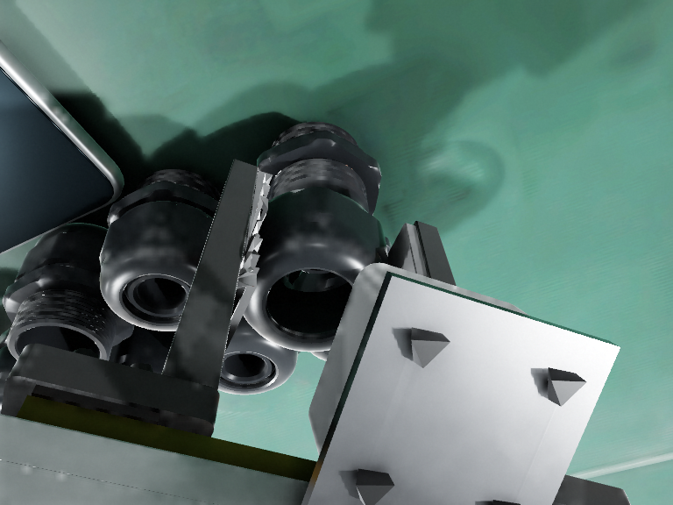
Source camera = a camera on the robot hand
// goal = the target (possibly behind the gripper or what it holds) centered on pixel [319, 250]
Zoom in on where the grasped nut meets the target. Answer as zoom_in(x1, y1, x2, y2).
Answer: zoom_in(200, 140, 410, 350)
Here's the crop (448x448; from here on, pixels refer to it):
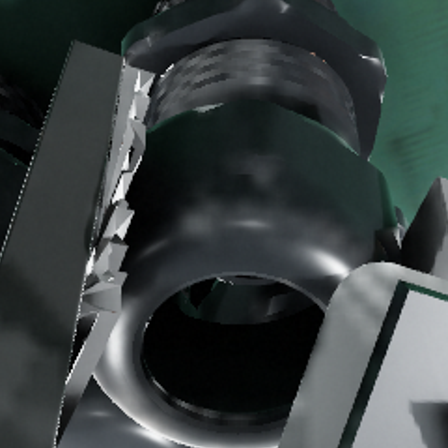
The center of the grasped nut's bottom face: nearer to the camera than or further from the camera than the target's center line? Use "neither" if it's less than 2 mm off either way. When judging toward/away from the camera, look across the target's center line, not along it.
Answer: Nearer
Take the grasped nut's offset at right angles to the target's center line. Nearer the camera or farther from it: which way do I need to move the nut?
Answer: Farther from it.
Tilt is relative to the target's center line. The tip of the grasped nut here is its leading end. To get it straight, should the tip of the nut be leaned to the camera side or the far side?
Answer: Lean it 9° to the camera side.
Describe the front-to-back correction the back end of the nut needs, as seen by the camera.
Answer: Leaning away from the camera
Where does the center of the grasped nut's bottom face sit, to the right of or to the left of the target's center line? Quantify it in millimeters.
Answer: 2.2 mm left
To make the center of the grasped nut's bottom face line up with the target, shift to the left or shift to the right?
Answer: Right
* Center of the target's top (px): (256, 236)
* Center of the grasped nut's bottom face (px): (239, 225)
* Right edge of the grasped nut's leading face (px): (382, 220)
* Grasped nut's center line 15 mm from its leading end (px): (239, 295)
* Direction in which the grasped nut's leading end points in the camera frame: [-0.03, -0.58, 0.81]
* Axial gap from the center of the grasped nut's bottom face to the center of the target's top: 5.2 mm
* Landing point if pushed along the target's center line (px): (238, 199)
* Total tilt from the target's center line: 9 degrees
